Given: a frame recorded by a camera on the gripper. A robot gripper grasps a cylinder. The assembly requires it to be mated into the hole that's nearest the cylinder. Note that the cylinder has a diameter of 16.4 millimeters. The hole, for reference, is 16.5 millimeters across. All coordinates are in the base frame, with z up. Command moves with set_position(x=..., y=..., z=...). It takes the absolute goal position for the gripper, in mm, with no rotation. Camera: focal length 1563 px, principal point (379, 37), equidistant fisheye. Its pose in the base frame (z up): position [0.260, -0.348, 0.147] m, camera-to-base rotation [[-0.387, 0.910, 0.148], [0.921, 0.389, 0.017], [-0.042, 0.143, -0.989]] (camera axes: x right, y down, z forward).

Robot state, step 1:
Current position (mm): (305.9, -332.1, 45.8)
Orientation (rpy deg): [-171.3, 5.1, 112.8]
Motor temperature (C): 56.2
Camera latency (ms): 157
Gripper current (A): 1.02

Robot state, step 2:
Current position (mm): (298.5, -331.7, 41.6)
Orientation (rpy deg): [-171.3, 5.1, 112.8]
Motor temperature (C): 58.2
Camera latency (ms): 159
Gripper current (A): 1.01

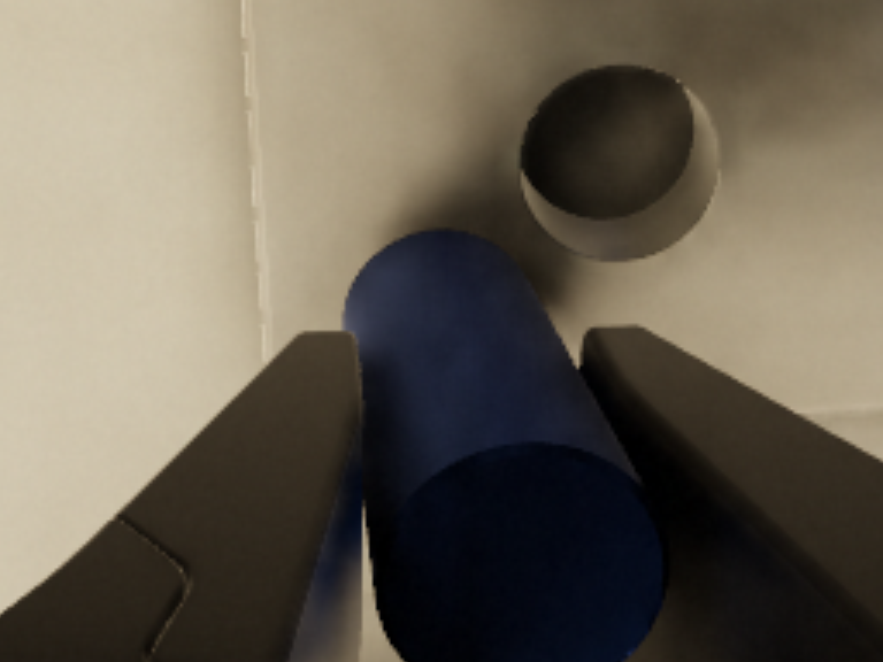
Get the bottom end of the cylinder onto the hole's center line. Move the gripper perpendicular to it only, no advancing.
set_position(x=280.5, y=-322.9, z=41.6)
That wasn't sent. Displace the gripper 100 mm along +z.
set_position(x=298.5, y=-331.7, z=141.6)
